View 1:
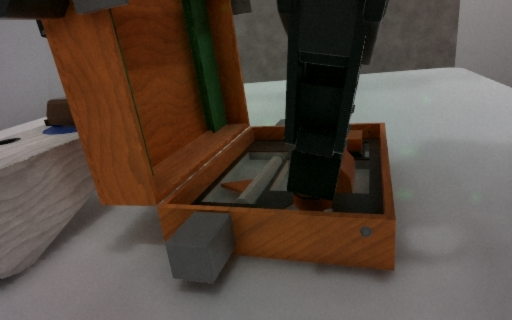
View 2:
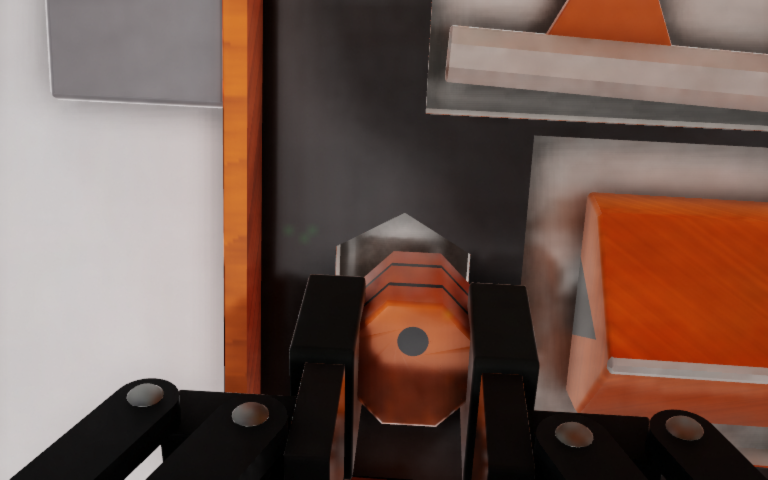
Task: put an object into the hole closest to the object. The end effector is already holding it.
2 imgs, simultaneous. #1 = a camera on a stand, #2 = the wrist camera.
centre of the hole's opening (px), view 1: x=308, y=208
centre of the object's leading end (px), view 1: x=313, y=204
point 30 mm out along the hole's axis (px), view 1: x=303, y=138
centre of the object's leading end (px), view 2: x=414, y=304
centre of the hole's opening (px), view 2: x=401, y=287
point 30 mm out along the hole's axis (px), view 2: x=389, y=380
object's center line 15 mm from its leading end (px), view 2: x=412, y=346
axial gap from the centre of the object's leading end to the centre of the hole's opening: 1 mm
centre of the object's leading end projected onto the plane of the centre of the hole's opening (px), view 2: x=414, y=302
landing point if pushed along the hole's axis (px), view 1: x=313, y=206

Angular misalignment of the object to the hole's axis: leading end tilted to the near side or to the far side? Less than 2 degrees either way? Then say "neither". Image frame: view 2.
neither

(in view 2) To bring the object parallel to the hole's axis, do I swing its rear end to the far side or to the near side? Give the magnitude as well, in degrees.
0 degrees

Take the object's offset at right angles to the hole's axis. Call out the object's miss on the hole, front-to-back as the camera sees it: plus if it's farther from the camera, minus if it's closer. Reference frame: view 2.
+2 mm

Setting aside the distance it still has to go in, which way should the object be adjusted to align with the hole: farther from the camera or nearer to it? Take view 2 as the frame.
Nearer
